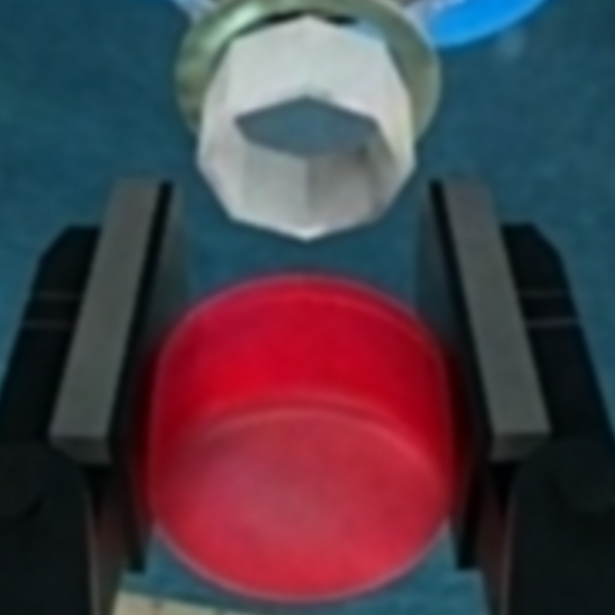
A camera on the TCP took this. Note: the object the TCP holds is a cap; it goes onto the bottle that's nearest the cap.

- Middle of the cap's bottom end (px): (301, 391)
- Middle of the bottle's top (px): (306, 166)
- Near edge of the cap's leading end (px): (303, 275)
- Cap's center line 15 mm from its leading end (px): (301, 501)
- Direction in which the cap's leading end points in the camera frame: [-0.01, -0.52, 0.85]
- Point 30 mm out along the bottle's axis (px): (300, 379)
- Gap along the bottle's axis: 26.6 mm
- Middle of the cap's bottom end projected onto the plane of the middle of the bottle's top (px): (306, 207)
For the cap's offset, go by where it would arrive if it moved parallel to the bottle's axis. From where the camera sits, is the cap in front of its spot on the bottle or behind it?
behind
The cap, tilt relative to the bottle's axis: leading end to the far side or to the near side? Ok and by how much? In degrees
Far side, 13 degrees
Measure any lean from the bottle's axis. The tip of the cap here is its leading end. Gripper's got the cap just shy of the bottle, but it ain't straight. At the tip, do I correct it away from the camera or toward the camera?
Toward
